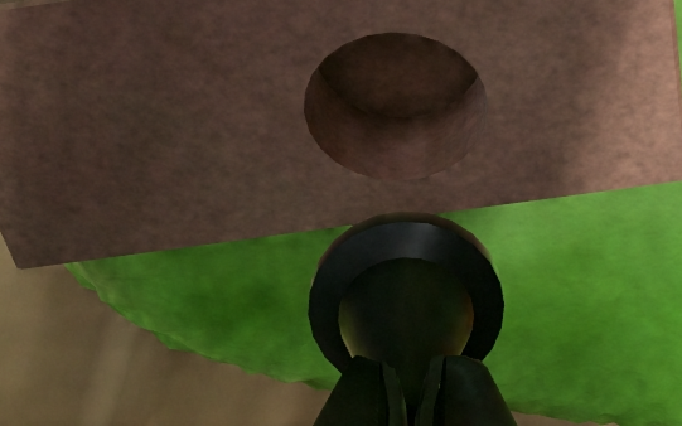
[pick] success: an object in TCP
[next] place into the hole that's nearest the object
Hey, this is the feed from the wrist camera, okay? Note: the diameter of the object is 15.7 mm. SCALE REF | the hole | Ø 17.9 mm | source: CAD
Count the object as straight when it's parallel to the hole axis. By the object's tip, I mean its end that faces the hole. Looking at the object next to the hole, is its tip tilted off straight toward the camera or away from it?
Its tip is tilted off away from the camera.
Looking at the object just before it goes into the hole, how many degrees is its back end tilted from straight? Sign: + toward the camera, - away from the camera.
+13°
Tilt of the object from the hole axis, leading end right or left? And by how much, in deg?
0 deg
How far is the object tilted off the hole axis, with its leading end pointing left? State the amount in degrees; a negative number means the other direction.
0
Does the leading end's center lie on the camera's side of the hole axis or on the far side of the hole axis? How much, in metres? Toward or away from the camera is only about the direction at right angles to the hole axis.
0.002 m to the far side
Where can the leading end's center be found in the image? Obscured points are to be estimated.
[406, 291]
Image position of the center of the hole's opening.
[396, 109]
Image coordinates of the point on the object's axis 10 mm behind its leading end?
[404, 365]
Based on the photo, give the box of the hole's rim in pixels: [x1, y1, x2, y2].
[303, 32, 488, 180]
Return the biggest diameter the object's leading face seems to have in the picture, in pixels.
192
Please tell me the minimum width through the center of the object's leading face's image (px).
168
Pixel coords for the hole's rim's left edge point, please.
[303, 105]
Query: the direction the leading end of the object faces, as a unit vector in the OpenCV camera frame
[-0.03, -0.27, 0.96]
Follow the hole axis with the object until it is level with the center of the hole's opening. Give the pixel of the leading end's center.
[413, 123]
